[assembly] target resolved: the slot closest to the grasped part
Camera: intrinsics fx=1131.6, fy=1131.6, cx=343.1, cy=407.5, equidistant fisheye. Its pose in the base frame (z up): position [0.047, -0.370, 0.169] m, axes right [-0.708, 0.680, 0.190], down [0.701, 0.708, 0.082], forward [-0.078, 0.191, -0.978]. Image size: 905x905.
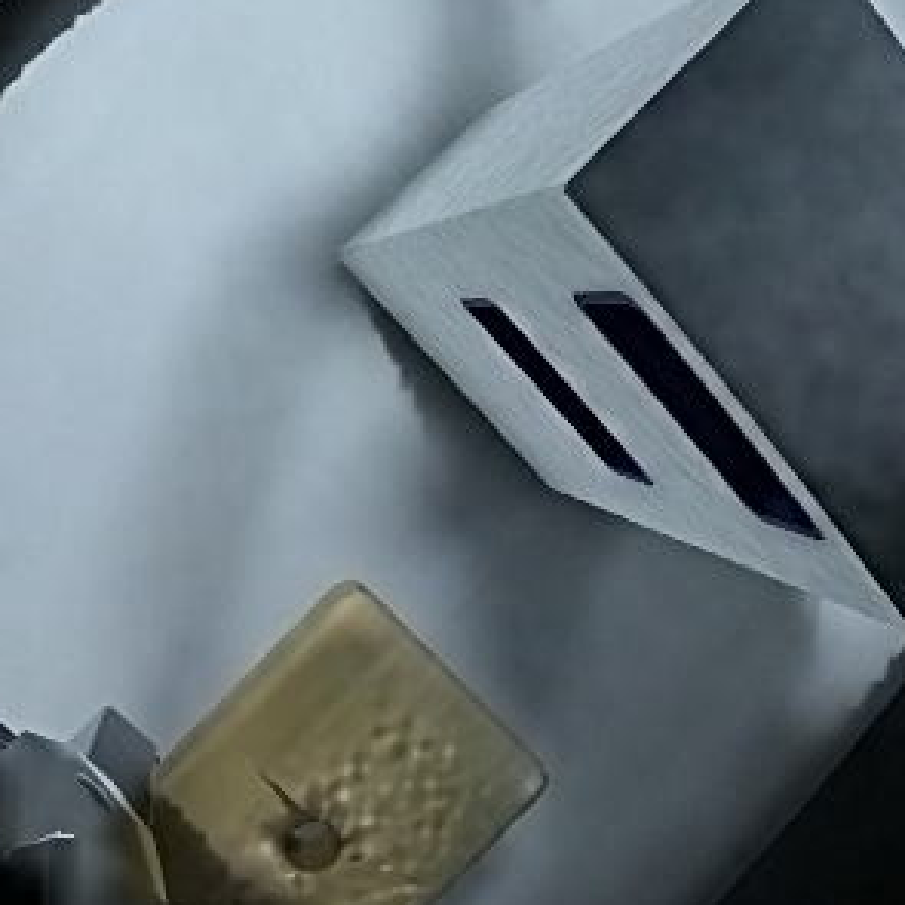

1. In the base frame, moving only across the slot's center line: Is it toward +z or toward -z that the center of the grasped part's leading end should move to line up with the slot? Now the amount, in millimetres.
+z, 4.5 mm
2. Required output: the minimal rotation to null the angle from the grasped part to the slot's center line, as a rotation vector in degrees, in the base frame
[0, 1, 0]
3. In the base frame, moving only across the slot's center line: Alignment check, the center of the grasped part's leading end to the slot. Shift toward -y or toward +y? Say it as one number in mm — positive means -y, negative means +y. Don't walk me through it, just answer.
+1.8
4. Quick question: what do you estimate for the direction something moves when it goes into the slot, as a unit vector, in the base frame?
[-1.00, 0.00, 0.00]
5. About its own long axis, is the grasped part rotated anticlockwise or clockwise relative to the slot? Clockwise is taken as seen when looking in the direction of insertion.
anticlockwise
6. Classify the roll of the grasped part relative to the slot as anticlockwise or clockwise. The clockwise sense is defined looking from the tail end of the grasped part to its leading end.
anticlockwise
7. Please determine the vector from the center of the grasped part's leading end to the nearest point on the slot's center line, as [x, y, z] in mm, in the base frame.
[0.0, -1.8, 4.5]
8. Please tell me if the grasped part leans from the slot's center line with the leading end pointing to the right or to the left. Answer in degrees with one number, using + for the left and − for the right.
0
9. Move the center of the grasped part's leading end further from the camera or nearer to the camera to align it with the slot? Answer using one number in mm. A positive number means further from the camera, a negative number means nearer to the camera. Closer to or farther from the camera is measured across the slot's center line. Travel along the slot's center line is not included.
-4.9
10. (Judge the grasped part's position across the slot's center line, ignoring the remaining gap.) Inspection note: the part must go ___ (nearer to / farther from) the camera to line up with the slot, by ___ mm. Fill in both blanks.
Nearer to, 4.9 mm
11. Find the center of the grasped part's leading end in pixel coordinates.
[453, 672]
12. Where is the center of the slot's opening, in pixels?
[700, 417]
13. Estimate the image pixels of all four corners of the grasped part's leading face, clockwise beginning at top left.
[348, 569], [533, 749], [561, 777], [360, 581]
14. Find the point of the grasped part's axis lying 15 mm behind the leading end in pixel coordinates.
[332, 791]
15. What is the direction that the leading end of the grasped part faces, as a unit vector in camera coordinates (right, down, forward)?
[0.71, -0.70, 0.09]
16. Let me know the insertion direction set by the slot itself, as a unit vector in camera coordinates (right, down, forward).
[0.71, -0.70, 0.08]
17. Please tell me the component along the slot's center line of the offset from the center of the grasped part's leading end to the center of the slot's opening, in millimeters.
30.5 mm
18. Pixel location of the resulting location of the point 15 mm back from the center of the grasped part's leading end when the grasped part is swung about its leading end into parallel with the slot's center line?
[331, 790]
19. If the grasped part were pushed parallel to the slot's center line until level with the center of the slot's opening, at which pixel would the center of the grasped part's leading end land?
[688, 427]
